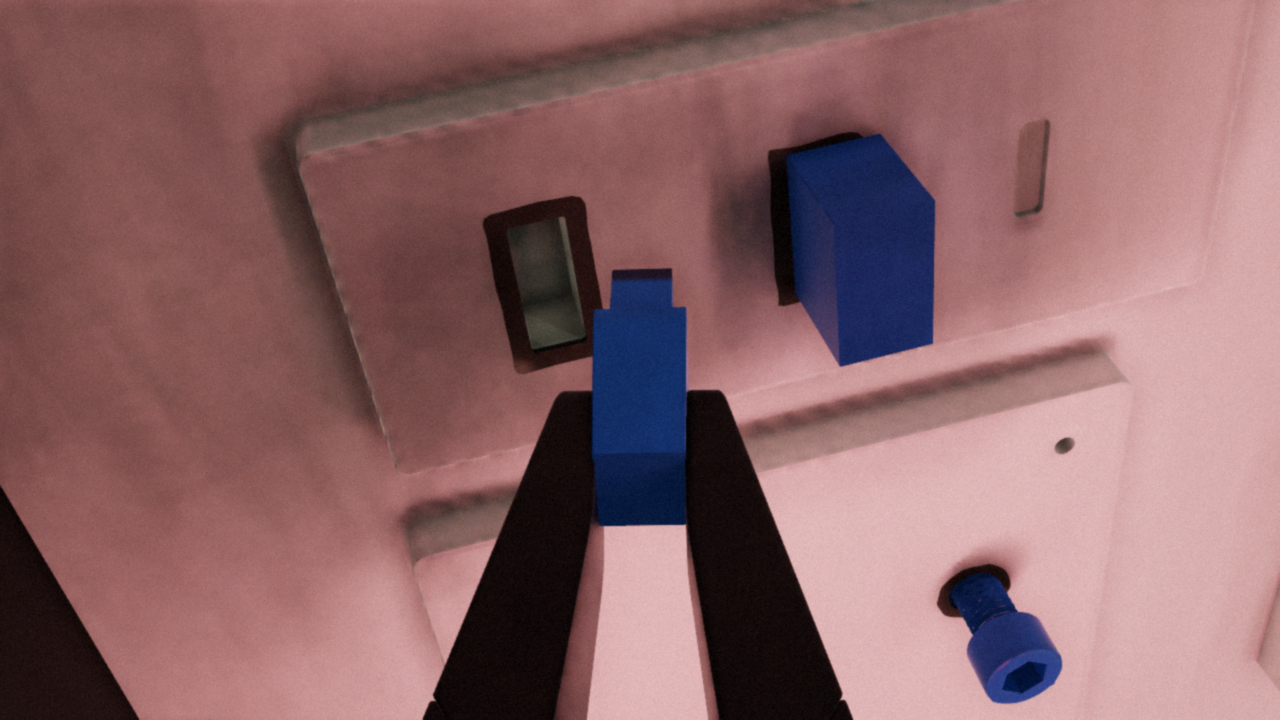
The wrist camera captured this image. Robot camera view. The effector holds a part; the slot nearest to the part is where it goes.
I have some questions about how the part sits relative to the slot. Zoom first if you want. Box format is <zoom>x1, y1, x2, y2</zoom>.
<zoom>180, 20, 780, 620</zoom>
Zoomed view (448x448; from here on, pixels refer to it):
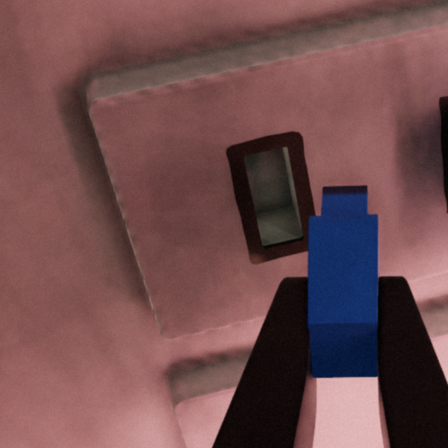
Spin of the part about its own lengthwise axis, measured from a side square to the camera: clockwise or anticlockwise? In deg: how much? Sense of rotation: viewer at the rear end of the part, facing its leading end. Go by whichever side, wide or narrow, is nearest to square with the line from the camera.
anticlockwise, 4 degrees
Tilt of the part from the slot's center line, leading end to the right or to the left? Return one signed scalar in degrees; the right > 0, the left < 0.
14
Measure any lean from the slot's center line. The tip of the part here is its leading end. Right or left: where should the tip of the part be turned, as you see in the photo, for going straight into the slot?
left
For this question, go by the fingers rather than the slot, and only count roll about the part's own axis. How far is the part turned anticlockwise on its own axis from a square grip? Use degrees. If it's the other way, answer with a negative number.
1
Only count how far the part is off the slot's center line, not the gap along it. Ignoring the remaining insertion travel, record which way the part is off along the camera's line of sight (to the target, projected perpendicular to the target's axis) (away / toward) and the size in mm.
Toward, 0.7 mm
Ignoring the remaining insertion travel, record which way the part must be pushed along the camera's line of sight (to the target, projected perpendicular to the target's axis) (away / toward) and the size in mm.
Away, 0.7 mm
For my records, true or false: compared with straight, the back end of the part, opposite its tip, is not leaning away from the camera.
True
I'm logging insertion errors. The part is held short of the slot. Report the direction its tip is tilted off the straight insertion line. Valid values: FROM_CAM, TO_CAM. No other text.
FROM_CAM
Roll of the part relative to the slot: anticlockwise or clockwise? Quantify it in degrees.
clockwise, 4 degrees
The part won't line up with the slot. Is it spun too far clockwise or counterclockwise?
It's spun 4° too far clockwise.
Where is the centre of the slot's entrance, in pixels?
(275, 199)
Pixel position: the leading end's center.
(347, 236)
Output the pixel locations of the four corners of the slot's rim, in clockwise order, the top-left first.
(242, 156), (288, 145), (305, 240), (262, 250)
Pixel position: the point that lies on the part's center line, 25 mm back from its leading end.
(344, 346)
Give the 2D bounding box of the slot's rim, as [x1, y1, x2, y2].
[242, 145, 305, 250]
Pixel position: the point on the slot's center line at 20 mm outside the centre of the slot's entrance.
(297, 272)
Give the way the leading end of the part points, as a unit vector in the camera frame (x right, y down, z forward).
[0.02, -0.60, 0.80]
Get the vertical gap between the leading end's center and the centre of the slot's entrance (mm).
16.6 mm
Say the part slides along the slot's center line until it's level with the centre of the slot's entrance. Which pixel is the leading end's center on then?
(325, 178)
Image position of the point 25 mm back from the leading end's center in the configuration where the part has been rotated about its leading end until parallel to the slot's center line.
(390, 344)
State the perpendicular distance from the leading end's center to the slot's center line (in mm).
9.1 mm
